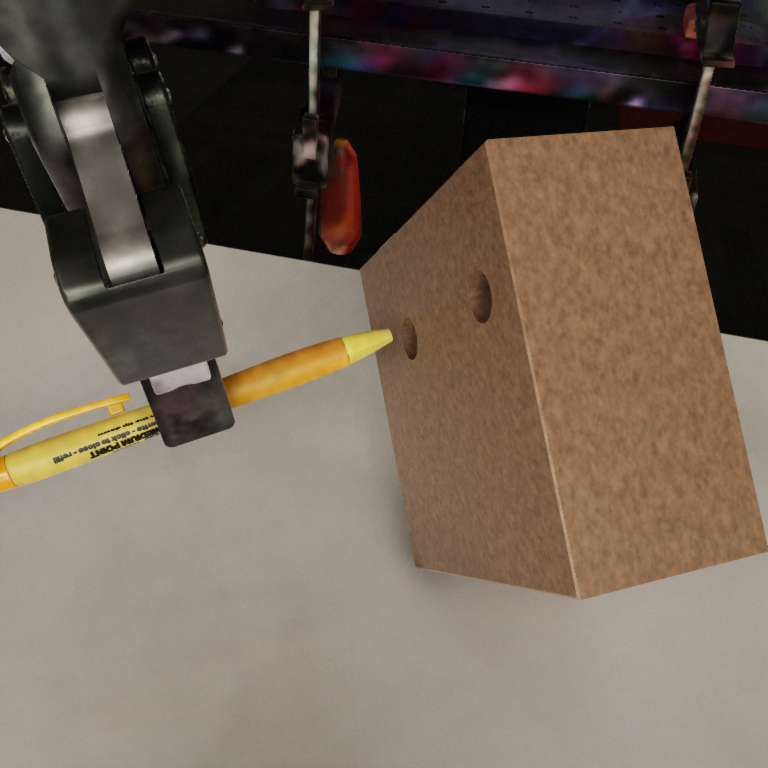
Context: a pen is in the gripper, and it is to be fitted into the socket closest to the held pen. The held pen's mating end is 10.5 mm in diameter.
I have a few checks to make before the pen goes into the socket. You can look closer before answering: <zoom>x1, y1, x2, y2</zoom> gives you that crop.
<zoom>260, 270, 450, 460</zoom>
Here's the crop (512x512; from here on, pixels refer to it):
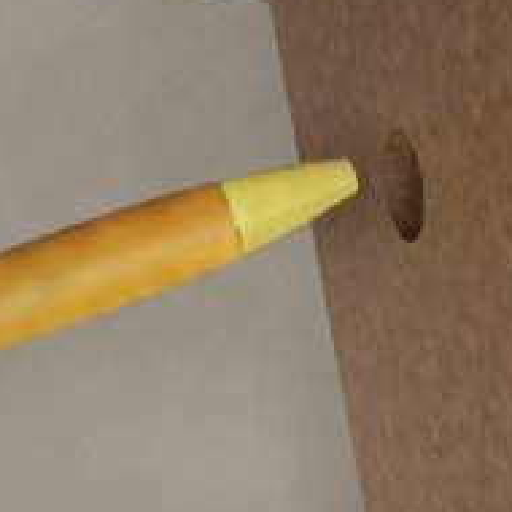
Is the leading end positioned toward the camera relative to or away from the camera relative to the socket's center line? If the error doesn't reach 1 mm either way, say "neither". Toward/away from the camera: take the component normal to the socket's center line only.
Away
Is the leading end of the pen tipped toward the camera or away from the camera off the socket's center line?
Toward
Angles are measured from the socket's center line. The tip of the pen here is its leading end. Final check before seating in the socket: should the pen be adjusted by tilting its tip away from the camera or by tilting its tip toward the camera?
It should be adjusted by tilting its tip 8° away from the camera.
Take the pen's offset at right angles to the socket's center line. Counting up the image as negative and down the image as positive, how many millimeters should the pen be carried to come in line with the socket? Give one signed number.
+2.1 mm
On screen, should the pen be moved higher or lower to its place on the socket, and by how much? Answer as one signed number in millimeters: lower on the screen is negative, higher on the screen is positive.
-2.1 mm
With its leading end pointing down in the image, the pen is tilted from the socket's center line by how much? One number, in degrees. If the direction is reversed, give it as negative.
-12
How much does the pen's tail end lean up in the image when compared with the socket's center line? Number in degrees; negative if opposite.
-12
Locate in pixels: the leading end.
(352, 173)
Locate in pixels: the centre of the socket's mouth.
(403, 185)
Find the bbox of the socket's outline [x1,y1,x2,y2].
[382, 128, 424, 242]
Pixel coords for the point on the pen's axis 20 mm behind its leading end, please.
(191, 231)
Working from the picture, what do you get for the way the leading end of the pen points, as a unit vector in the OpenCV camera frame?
[0.93, -0.34, 0.16]
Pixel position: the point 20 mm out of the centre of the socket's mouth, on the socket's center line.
(233, 209)
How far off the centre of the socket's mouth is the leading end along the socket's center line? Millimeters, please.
2.3 mm
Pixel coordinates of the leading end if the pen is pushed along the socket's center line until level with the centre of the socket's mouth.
(371, 171)
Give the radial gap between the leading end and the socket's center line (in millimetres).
10.4
